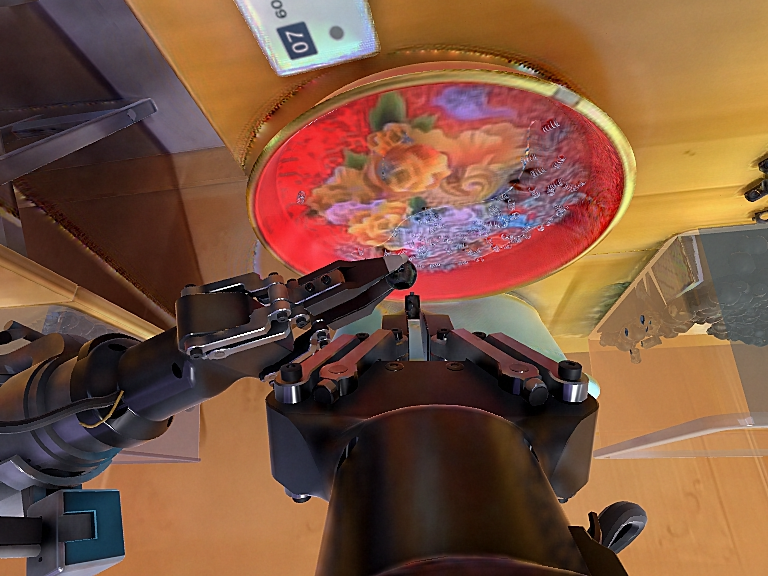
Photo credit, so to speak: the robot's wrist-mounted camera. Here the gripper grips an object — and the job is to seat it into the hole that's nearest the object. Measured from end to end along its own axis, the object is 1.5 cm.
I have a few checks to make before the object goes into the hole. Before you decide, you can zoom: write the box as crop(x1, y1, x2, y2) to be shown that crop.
crop(380, 240, 480, 340)
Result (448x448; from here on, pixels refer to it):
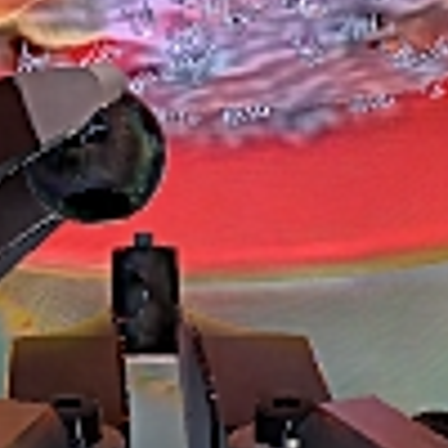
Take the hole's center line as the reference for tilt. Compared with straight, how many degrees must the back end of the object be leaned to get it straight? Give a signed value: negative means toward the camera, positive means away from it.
-16°
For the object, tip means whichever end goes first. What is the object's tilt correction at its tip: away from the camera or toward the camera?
The tip needs 16° away from the camera.
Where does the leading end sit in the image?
(144, 233)
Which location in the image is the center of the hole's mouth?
(96, 204)
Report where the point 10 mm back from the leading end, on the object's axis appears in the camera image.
(145, 314)
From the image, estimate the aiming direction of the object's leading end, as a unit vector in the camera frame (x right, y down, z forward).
[-0.01, -0.99, 0.16]
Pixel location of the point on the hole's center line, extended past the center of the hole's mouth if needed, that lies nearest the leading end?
(97, 242)
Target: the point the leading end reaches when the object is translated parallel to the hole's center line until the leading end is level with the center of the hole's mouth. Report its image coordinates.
(142, 195)
